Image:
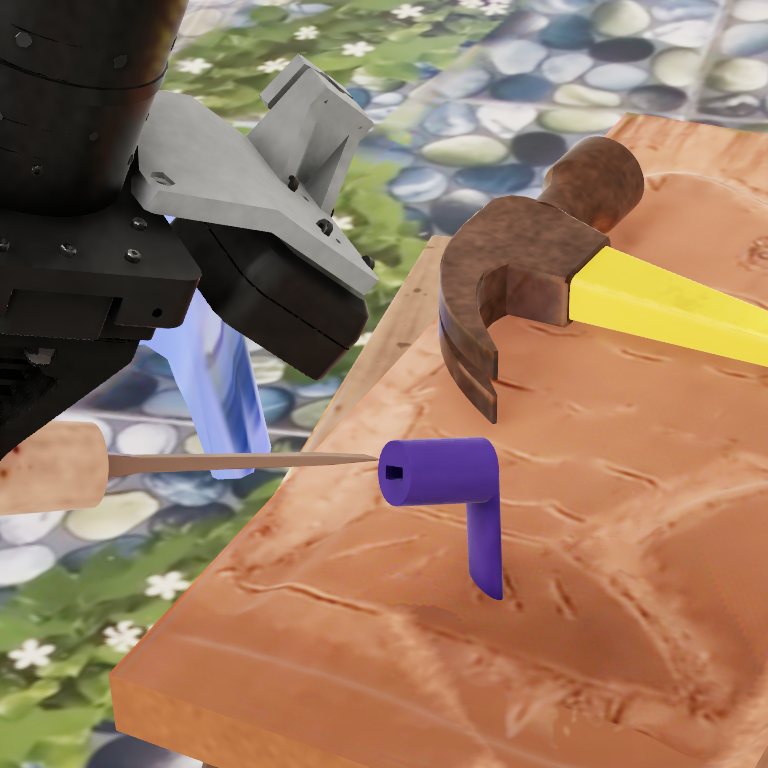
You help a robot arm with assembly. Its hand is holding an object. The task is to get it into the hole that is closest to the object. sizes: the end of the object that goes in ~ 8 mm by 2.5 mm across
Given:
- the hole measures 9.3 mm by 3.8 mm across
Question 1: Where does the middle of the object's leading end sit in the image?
(371, 457)
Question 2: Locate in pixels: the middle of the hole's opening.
(394, 473)
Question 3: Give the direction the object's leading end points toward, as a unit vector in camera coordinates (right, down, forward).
[0.87, -0.01, 0.50]
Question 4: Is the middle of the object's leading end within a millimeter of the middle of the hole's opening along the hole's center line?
No
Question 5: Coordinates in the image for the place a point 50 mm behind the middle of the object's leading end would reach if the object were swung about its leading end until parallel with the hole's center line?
(203, 463)
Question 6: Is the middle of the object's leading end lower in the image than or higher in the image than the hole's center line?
Higher
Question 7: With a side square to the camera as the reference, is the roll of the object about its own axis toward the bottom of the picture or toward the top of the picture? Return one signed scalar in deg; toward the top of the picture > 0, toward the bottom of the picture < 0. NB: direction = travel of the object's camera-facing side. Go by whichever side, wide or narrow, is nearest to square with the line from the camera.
-8.9
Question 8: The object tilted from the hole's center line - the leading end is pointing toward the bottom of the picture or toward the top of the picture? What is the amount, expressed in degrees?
Down, 0.5°
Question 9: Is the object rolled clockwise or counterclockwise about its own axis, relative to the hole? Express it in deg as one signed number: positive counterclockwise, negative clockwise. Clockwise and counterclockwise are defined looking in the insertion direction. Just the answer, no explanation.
-4.1
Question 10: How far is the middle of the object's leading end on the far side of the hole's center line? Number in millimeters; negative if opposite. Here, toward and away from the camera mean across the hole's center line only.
-0.4
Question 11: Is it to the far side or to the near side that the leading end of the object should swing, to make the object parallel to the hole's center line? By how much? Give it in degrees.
Near side, 0.2°
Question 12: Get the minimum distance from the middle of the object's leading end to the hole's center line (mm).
4.5 mm
